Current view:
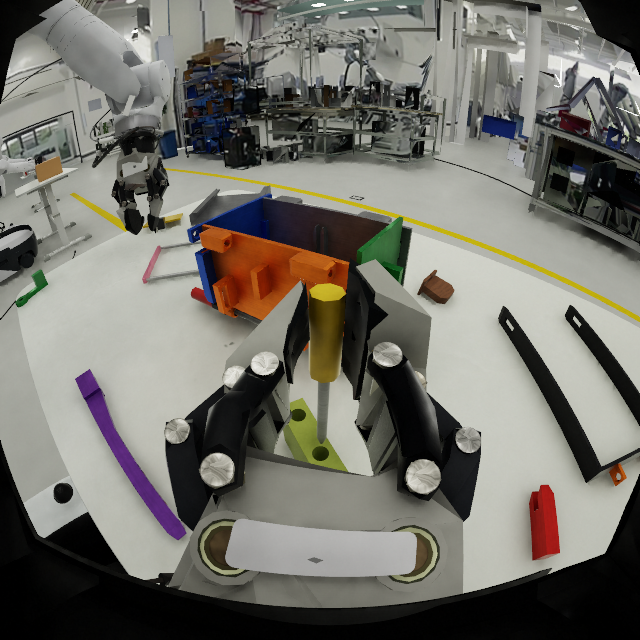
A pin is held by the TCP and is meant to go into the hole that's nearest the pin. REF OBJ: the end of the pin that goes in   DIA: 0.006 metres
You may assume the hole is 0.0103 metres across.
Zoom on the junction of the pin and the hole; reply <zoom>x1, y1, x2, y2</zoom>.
<zoom>280, 400, 380, 500</zoom>
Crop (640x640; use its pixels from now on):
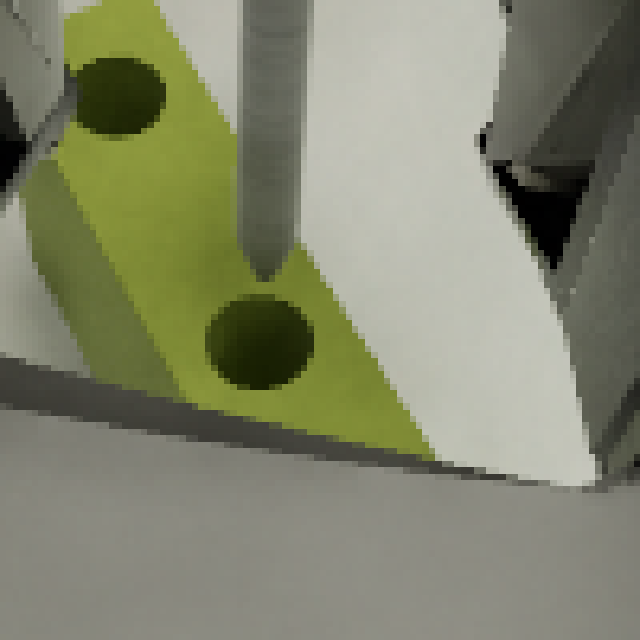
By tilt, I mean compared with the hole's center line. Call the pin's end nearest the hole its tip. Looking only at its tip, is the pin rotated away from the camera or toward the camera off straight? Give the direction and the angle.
Toward the camera, 5°
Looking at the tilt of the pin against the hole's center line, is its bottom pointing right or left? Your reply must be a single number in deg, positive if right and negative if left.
-1
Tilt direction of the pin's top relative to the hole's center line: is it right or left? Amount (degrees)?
right, 1°
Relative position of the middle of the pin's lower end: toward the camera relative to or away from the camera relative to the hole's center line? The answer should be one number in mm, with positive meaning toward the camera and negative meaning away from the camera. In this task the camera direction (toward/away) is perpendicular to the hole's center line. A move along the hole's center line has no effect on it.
-7
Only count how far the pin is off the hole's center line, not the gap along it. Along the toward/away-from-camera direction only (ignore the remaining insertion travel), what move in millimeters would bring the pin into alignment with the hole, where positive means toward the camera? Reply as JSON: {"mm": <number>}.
{"mm": 7}
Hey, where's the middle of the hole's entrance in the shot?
(259, 342)
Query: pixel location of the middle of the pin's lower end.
(265, 274)
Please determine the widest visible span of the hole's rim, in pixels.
109 px
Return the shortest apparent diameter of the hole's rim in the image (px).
94 px
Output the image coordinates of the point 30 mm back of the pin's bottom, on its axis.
(273, 79)
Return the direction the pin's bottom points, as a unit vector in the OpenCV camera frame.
[-0.02, 0.83, 0.56]
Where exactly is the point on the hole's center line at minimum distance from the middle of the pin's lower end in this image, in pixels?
(259, 334)
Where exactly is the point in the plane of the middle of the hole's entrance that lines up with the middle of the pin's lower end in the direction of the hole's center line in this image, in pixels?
(265, 281)
